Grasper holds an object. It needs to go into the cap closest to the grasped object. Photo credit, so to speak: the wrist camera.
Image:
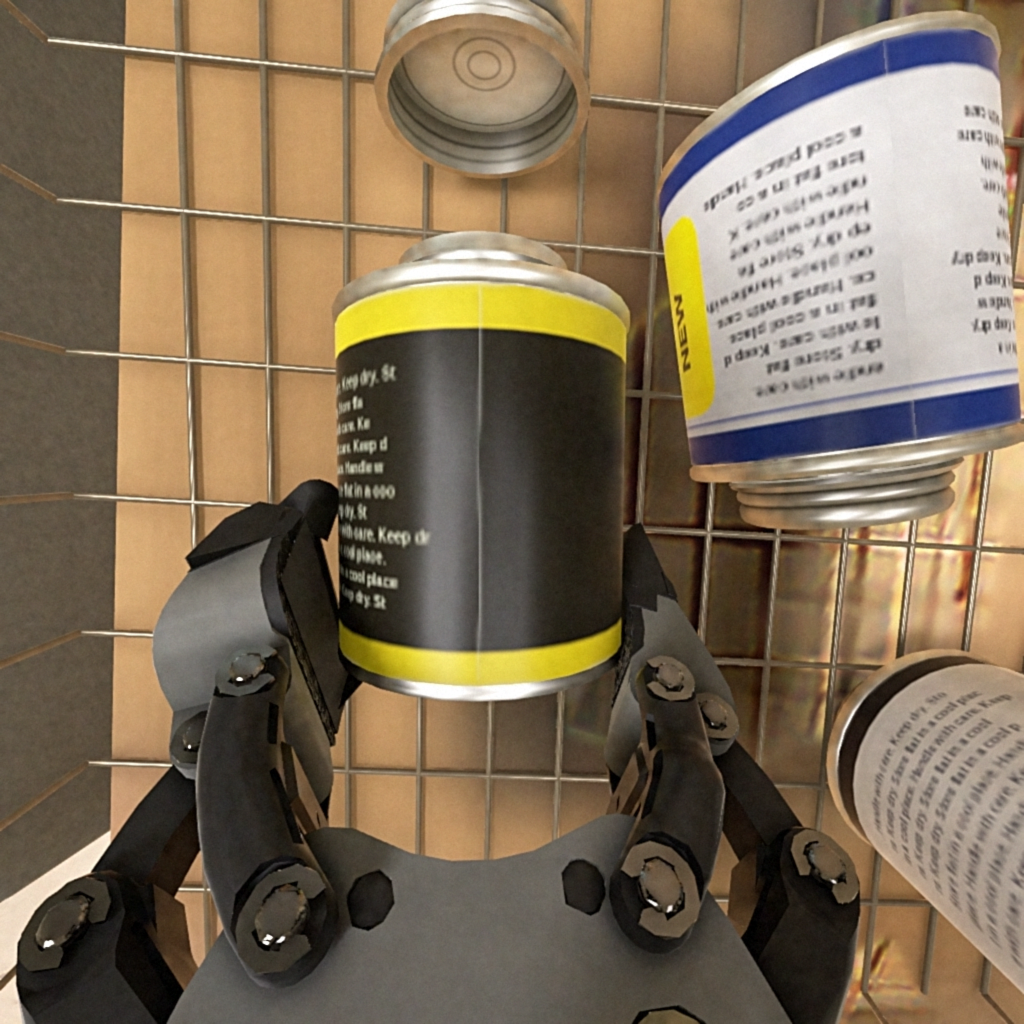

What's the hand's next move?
It's lined up and straight, so slide it straight in.
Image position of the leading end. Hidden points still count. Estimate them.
[483, 276]
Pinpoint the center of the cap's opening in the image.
[483, 114]
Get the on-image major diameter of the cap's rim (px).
192 px
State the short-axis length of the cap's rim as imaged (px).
146 px
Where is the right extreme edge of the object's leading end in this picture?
[566, 279]
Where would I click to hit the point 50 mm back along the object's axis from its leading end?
[483, 486]
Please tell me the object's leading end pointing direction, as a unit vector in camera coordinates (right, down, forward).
[0.00, -1.00, -0.05]
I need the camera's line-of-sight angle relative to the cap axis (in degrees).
55°
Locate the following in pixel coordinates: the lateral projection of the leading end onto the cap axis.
[482, 276]
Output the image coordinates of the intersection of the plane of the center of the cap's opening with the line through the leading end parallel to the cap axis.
[484, 114]
